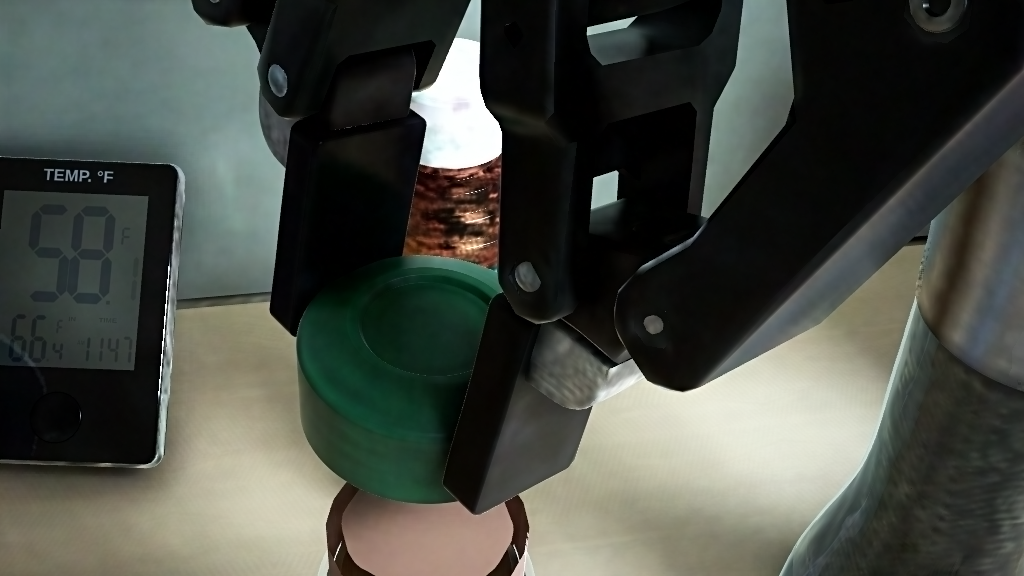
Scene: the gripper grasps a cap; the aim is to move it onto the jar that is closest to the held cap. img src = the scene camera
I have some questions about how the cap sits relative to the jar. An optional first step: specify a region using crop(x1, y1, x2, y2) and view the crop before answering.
crop(270, 136, 710, 576)
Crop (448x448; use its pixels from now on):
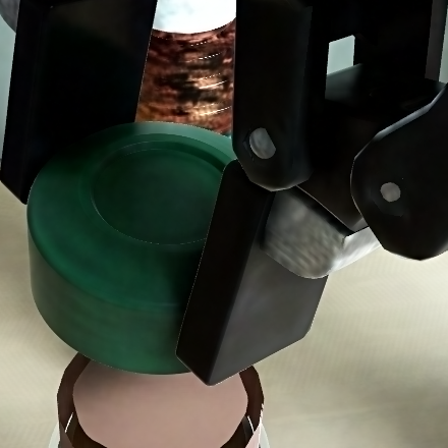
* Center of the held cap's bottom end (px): (156, 277)
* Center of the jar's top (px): (160, 392)
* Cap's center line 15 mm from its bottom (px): (163, 210)
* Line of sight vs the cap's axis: 43 degrees
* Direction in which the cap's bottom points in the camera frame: [-0.12, 0.75, 0.65]
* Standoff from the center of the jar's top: 2.4 cm
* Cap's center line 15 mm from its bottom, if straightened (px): (156, 210)
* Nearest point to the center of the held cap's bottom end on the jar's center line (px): (162, 299)
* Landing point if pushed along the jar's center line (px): (155, 370)

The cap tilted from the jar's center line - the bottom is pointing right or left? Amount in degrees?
Left, 4 degrees

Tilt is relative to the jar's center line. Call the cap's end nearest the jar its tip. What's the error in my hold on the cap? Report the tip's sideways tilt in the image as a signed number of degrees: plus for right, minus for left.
-4°

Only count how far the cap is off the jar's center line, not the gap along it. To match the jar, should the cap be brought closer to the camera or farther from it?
Closer

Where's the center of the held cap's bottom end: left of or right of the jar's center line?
Left

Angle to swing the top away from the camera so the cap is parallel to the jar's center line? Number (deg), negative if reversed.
0
